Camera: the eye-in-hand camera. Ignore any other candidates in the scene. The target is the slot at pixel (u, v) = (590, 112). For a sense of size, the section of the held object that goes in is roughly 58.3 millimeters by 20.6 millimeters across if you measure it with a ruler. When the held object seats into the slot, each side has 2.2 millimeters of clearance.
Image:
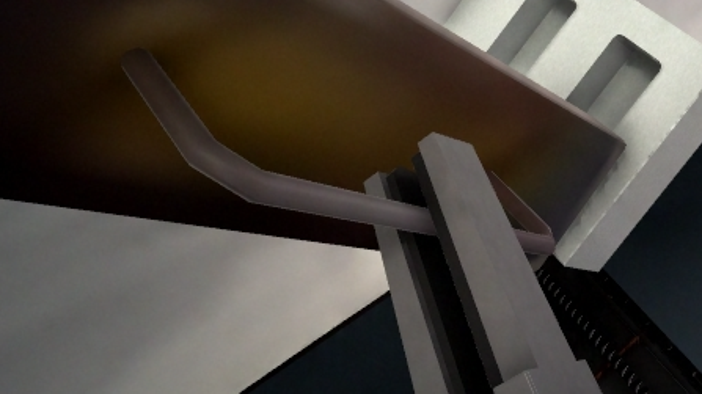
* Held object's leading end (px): [564, 193]
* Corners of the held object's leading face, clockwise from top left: [590, 116], [629, 145], [537, 273], [503, 239]
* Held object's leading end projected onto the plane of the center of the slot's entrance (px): [568, 194]
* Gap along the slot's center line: 2.6 mm
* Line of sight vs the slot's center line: 31°
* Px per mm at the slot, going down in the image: 2.6

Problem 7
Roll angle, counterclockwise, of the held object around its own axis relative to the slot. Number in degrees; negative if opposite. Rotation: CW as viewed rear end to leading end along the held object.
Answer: 3

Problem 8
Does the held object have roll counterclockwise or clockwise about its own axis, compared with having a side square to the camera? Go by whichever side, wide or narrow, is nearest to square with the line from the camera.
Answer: Clockwise
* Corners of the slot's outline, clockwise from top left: [618, 31], [664, 64], [560, 197], [521, 156]

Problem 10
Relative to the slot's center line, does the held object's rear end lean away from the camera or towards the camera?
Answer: Towards
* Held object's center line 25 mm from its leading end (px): [531, 181]
